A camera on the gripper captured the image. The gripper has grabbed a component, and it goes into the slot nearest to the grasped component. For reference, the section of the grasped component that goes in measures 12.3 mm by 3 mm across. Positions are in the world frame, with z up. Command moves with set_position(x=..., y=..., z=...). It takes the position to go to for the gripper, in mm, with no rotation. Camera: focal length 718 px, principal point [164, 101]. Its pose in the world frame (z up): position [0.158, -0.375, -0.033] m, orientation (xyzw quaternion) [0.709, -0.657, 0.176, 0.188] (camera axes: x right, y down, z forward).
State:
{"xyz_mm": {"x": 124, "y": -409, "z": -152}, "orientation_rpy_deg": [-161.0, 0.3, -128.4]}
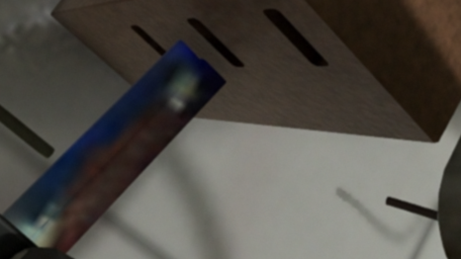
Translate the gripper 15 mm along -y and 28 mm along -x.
set_position(x=96, y=-424, z=-152)
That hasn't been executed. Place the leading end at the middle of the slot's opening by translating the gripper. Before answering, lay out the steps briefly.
Now at {"x": 124, "y": -409, "z": -152}
Move by {"x": 3, "y": -1, "z": 2}
x: 124 + 3 = 127
y: -409 - 1 = -410
z: -152 + 2 = -150
Answer: set_position(x=127, y=-410, z=-150)
